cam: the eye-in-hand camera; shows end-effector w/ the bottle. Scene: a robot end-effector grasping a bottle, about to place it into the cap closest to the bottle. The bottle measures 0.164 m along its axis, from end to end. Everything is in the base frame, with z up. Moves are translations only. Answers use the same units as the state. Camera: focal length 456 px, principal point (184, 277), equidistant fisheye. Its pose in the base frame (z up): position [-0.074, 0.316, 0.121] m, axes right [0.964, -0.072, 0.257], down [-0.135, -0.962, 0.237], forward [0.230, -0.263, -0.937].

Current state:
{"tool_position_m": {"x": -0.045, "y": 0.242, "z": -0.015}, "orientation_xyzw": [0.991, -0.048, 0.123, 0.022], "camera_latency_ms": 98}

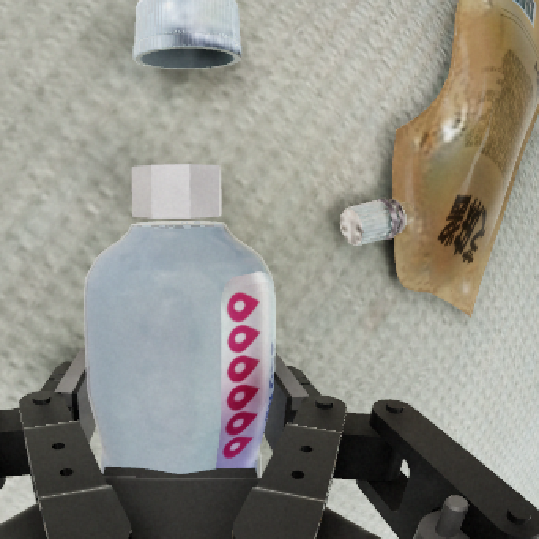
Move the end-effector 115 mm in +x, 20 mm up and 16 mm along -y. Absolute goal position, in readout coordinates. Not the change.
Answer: {"x": 0.070, "y": 0.226, "z": 0.005}
